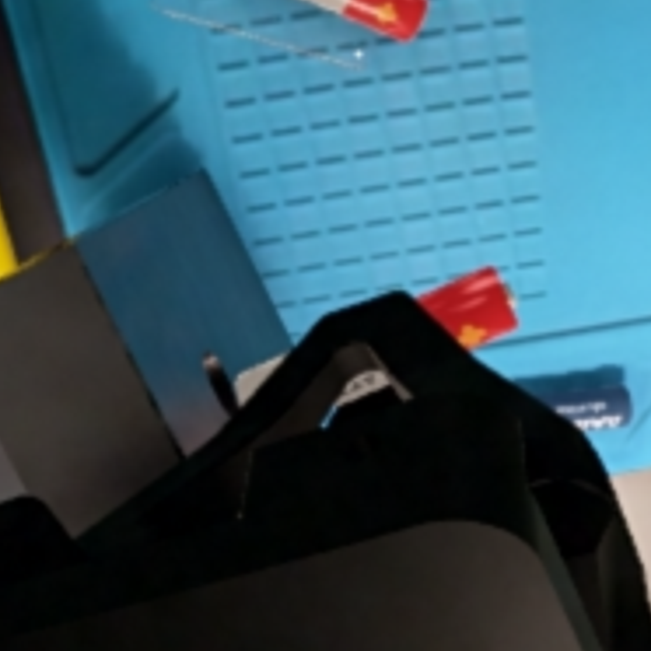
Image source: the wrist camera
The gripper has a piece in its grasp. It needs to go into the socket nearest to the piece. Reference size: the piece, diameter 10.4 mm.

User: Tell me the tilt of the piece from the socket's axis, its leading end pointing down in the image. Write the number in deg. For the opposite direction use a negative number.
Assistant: 0
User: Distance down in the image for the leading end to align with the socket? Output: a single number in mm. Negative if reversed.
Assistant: -5
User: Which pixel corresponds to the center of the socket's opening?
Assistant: (221,385)
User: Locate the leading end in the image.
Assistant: (249,407)
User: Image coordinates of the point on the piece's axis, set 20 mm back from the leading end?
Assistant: (367,355)
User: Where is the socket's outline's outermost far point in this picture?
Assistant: (230,382)
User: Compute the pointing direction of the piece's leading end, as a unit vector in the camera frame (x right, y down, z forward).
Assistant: [-0.90, 0.39, 0.22]
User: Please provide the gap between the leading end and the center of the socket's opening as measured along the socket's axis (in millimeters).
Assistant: 3
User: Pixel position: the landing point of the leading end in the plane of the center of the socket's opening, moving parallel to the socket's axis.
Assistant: (231,414)
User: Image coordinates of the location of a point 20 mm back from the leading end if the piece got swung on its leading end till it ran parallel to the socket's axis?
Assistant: (366,354)
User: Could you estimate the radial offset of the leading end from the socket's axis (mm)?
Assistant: 5
